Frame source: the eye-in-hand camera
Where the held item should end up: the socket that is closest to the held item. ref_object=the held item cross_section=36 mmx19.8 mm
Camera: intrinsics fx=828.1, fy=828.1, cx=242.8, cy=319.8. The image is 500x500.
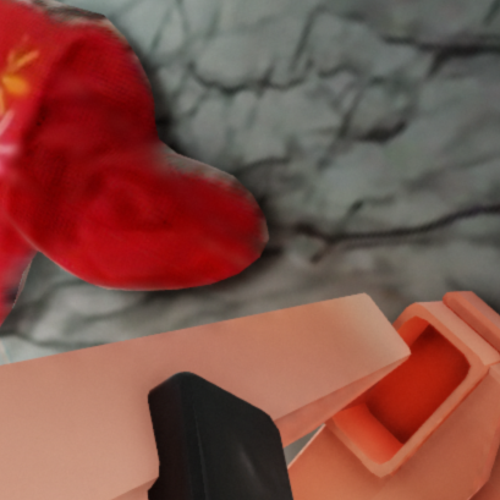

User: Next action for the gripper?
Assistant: Swing the held item's back end 4° toward the top of the picture and 2° to the far side, pivoting on its leading end. Turn it 11° counterclockwise, as seen from its back end. Move the held item 10.4 mm toward the bottom of the picture and 12.8 mm to the near side. Then slide it straight in.
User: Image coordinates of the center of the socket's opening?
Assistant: (397, 391)
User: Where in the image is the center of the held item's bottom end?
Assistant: (335, 364)
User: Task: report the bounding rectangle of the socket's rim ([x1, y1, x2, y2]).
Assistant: [331, 316, 470, 463]
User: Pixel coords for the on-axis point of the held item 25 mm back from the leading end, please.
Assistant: (297, 379)
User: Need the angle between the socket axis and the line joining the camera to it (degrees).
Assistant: 20
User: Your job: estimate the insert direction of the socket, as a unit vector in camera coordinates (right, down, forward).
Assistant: [0.50, -0.04, 0.87]
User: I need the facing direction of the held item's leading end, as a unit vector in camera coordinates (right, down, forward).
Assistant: [0.44, -0.09, 0.89]
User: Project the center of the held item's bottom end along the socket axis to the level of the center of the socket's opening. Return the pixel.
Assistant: (340, 363)
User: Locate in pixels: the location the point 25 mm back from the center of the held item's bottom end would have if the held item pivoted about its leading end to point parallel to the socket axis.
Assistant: (291, 373)
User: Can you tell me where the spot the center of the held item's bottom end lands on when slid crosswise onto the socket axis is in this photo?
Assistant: (392, 393)
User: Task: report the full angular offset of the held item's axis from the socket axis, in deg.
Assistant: 5
